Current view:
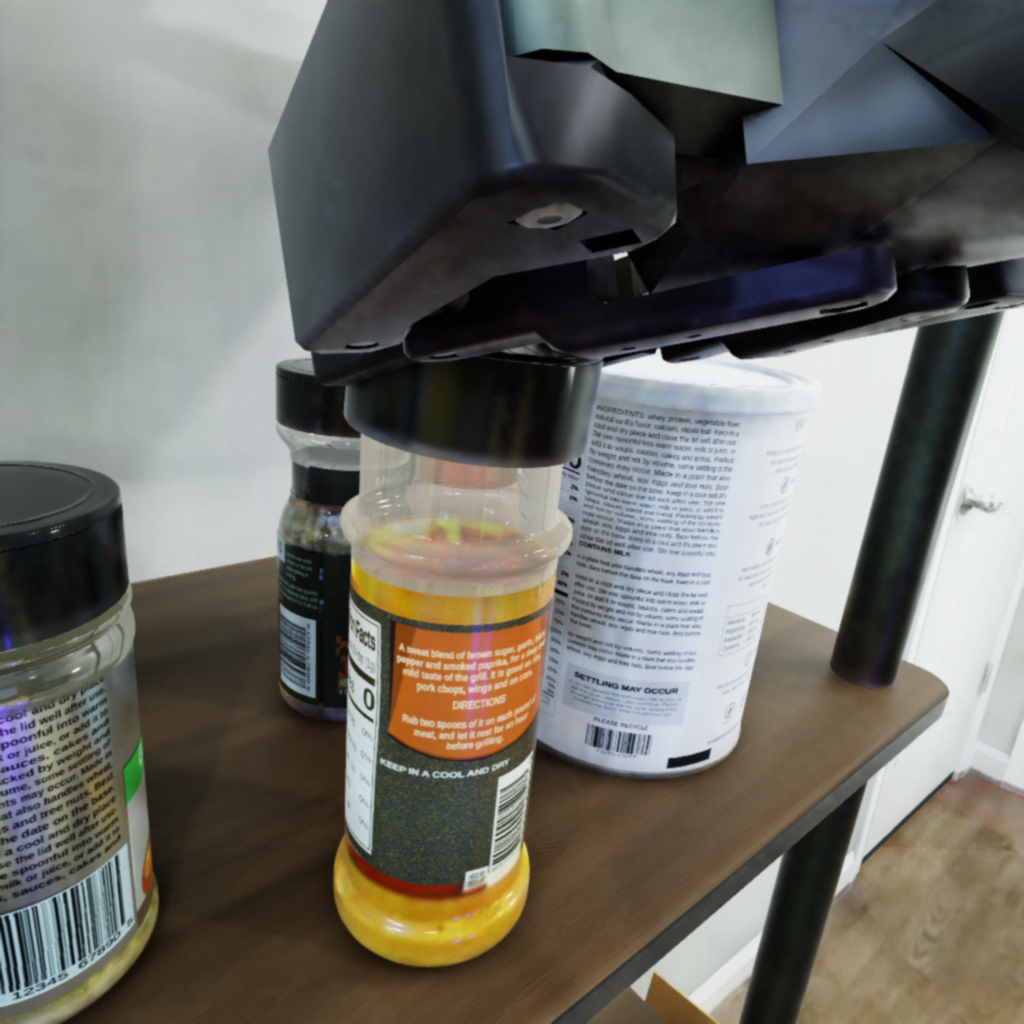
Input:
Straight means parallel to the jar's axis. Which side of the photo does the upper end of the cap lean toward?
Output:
The right.
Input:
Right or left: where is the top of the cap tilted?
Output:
right
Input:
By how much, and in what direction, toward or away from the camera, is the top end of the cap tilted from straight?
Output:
3.2° toward the camera
